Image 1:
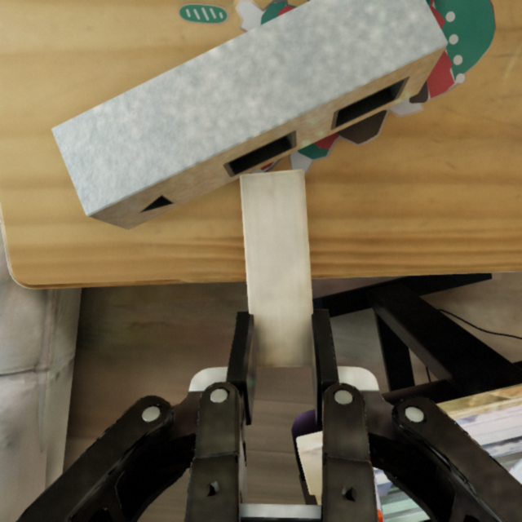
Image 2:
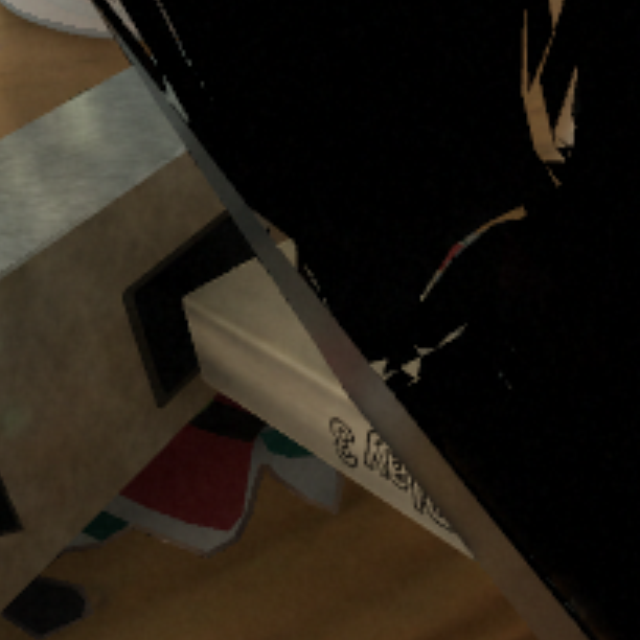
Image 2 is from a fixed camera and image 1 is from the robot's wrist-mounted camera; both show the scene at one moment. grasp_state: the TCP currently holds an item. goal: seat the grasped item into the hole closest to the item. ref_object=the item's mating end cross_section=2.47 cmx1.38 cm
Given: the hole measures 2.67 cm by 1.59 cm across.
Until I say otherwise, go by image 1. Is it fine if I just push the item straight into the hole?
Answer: No. Swing the item's tail end 21 degrees right and 4 degrees towards the camera, pivoting on its leading end. Shift the item 0.8 mm left. Then push it straight in.
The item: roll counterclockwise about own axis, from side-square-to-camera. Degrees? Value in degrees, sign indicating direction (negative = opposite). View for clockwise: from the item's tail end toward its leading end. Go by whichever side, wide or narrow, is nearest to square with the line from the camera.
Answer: 4
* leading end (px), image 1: (272, 174)
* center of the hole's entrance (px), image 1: (261, 155)
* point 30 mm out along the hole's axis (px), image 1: (292, 222)
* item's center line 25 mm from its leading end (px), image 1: (276, 237)
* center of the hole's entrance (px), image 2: (205, 297)
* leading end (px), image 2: (263, 298)
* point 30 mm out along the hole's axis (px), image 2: (397, 317)
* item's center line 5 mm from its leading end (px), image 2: (286, 311)
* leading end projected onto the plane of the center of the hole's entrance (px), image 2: (208, 293)
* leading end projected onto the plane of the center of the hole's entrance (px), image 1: (263, 154)
